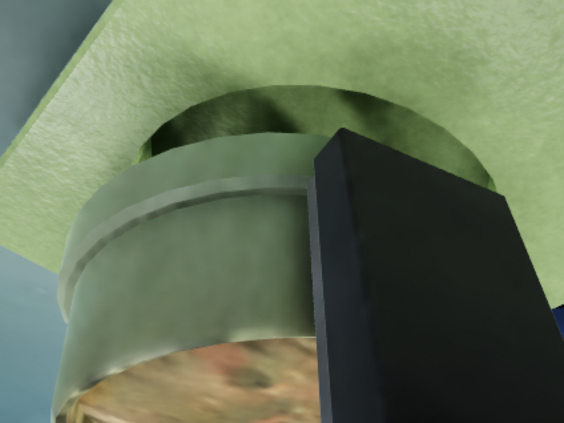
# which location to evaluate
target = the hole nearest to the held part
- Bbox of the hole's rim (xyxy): [124, 85, 504, 339]
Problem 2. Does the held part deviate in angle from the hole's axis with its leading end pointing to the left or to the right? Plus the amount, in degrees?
Left, 10 degrees
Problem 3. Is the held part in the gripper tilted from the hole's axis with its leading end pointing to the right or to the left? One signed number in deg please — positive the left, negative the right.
10
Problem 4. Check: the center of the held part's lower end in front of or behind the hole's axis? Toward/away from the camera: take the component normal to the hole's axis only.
Behind
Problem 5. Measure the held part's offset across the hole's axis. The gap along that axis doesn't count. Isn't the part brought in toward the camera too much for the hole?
No
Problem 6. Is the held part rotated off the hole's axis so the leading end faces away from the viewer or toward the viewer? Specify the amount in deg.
Toward, 3 degrees
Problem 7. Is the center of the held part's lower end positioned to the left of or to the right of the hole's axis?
Left
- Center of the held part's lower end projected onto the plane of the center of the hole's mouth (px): [274, 238]
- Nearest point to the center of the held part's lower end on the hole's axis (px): [305, 268]
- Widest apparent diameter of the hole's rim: 382 px
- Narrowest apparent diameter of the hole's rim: 252 px
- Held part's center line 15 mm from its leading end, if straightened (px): [257, 335]
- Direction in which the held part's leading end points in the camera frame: [-0.07, -0.73, 0.68]
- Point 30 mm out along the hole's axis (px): [292, 380]
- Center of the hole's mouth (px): [309, 239]
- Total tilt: 11 degrees
